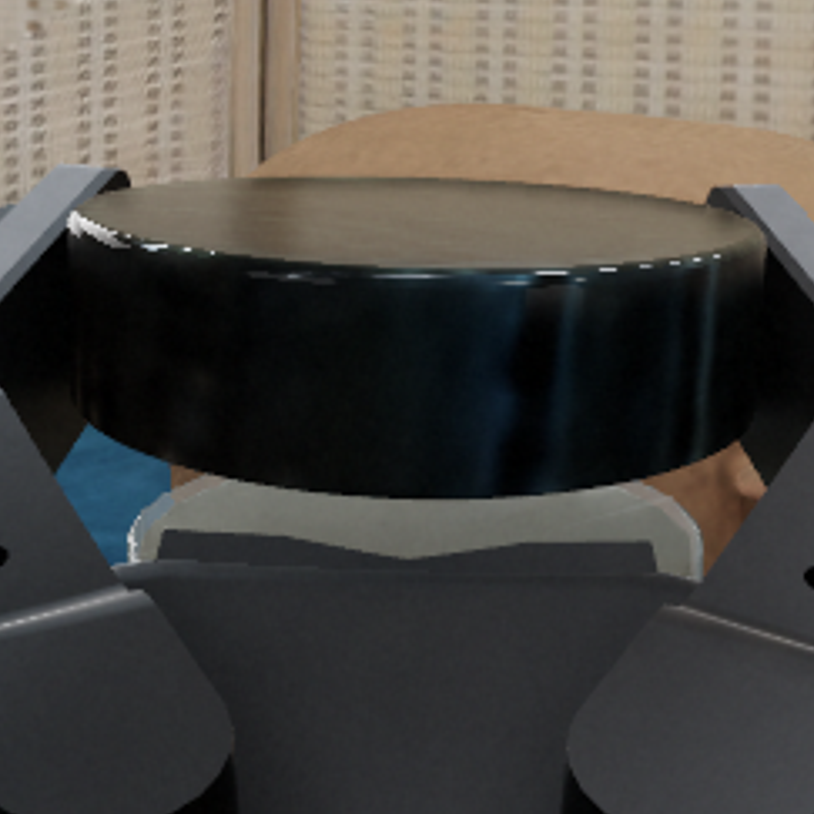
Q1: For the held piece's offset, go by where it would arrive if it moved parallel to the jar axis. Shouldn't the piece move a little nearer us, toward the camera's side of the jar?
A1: No
